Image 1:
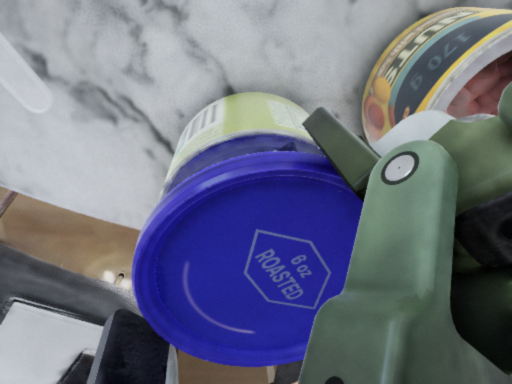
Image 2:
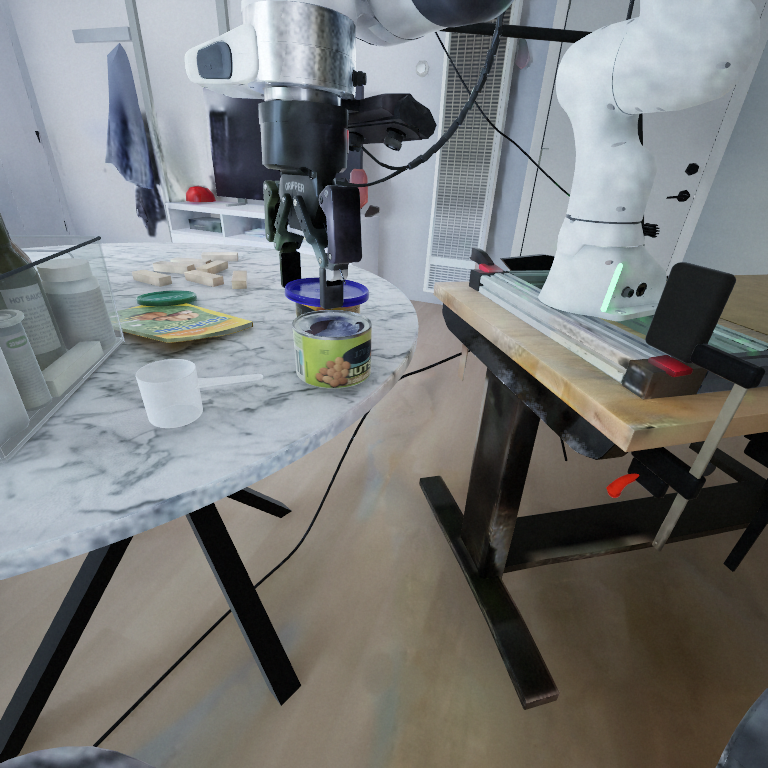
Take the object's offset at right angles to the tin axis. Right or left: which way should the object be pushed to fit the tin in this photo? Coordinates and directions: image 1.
It should be pushed to the left.
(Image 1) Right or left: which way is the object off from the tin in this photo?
It's off to the right.
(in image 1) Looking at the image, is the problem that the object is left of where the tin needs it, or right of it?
It's right of it.
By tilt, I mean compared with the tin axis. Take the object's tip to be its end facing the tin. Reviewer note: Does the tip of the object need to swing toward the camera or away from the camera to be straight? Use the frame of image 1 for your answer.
The tip needs to swing 2° away from the camera.
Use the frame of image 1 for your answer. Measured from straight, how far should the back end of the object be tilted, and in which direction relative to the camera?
2°, toward the camera
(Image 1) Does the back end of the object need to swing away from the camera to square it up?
No
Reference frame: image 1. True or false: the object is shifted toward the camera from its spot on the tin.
True
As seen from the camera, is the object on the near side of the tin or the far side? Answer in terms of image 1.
near
